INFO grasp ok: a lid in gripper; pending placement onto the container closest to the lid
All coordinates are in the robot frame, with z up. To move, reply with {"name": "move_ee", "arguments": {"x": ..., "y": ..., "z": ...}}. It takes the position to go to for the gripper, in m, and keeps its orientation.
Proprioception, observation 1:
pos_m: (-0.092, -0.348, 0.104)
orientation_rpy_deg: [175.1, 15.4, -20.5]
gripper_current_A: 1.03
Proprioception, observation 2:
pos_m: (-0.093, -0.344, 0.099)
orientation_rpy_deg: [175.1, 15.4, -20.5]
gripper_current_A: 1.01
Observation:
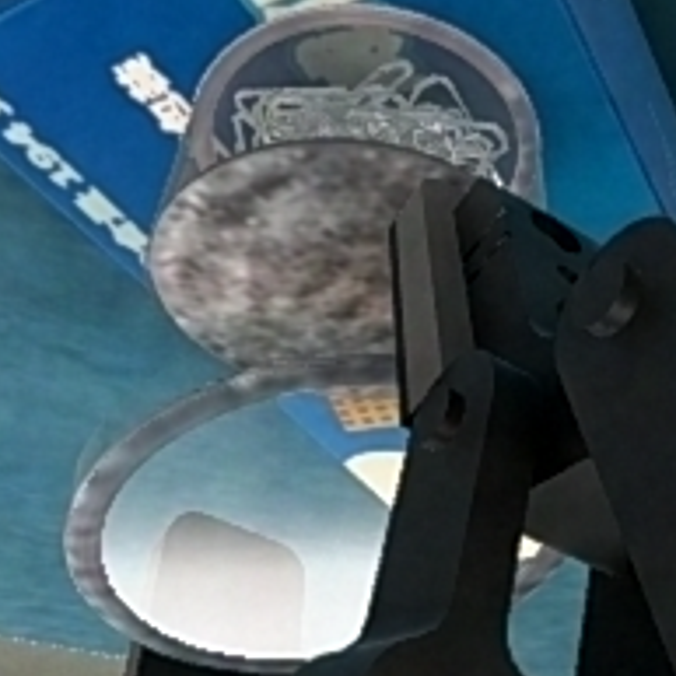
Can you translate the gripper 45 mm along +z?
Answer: {"name": "move_ee", "arguments": {"x": -0.093, "y": -0.344, "z": 0.144}}
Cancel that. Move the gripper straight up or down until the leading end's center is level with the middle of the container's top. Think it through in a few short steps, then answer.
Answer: Now at (-0.093, -0.344, 0.099)
Move by (0.000, 0.000, -0.035)
x: -0.093 + 0.000 = -0.093
y: -0.344 + 0.000 = -0.344
z: 0.099 - 0.035 = 0.064
Answer: {"name": "move_ee", "arguments": {"x": -0.093, "y": -0.344, "z": 0.064}}
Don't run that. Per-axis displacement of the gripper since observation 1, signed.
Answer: (-0.001, 0.004, -0.005)
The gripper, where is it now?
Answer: (-0.093, -0.344, 0.099)
